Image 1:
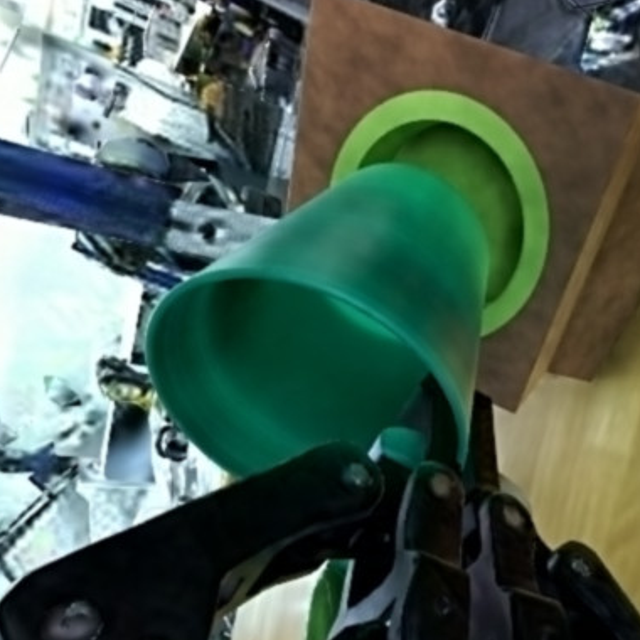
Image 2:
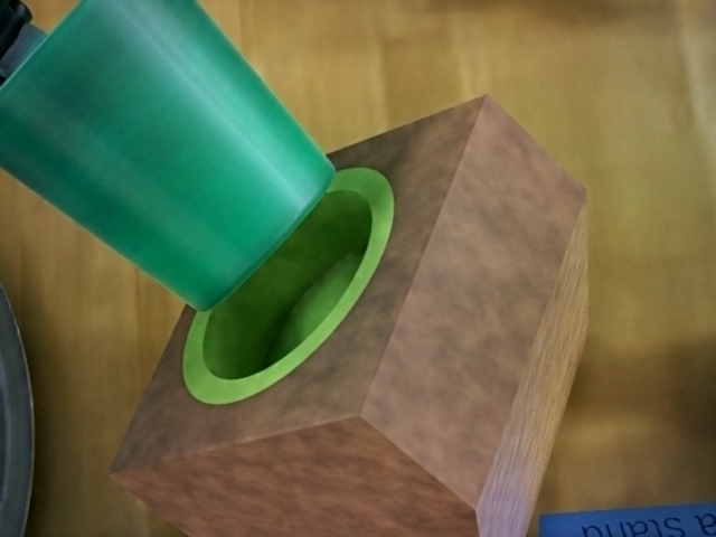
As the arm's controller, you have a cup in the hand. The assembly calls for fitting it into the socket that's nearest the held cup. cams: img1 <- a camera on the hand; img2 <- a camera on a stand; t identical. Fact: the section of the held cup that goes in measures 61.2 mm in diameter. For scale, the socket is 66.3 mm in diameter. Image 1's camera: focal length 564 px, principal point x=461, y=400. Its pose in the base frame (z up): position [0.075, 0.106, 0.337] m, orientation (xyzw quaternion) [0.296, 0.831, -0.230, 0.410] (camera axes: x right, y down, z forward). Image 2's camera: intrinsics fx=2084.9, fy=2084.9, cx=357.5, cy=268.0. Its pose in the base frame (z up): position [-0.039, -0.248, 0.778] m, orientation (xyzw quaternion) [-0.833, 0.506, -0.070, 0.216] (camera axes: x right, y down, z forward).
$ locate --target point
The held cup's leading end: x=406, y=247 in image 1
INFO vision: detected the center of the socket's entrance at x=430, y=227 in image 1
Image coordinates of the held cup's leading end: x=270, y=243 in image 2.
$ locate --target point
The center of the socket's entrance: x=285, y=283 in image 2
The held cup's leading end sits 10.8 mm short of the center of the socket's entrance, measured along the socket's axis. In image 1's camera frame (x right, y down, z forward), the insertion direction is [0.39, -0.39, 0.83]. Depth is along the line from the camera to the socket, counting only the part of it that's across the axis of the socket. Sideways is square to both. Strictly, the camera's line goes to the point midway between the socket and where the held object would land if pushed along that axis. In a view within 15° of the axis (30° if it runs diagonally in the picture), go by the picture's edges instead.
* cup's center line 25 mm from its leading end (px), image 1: x=383, y=286
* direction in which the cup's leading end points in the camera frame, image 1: [0.21, -0.67, 0.72]
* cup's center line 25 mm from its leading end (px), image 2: x=206, y=182
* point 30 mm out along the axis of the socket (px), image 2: x=211, y=220
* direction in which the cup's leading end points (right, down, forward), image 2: [0.72, 0.68, 0.13]
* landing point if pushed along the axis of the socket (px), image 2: x=297, y=265
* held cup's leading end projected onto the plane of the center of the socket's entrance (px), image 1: x=421, y=241

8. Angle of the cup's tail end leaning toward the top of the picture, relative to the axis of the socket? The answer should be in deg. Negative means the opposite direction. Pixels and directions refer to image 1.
-20

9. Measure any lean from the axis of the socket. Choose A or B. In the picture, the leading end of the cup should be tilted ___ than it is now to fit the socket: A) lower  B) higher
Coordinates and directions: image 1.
A

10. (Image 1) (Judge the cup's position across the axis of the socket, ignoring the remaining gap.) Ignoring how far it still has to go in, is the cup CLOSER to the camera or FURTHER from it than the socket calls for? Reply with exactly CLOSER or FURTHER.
FURTHER

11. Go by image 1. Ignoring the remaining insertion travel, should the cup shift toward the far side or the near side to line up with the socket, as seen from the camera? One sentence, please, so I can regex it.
It should shift toward the near side.

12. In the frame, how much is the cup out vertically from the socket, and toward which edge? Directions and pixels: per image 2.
5.9 mm, toward the top edge

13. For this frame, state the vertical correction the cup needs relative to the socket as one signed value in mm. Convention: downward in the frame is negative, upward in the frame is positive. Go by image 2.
-5.9 mm

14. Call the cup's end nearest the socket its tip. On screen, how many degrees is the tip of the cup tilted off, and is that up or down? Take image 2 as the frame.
3°, down
